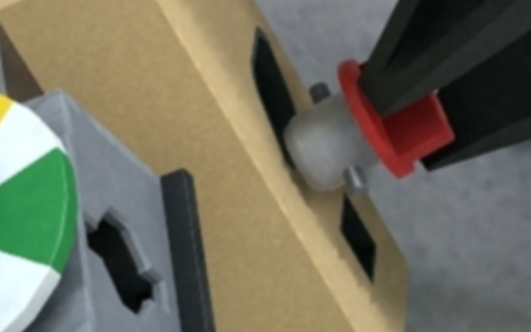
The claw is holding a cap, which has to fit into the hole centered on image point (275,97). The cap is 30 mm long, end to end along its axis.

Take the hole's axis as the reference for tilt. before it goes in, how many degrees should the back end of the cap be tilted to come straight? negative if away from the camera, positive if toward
+6°
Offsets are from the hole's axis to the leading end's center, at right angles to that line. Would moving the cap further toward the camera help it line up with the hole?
No
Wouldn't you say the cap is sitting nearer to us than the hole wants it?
Yes
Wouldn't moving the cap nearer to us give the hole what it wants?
No
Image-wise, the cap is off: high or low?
Low
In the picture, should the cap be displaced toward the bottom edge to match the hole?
No
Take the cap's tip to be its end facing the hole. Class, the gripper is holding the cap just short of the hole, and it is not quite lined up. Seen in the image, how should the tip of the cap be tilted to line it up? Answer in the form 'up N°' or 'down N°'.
up 7°
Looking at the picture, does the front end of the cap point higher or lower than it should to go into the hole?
lower
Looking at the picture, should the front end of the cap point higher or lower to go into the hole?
higher
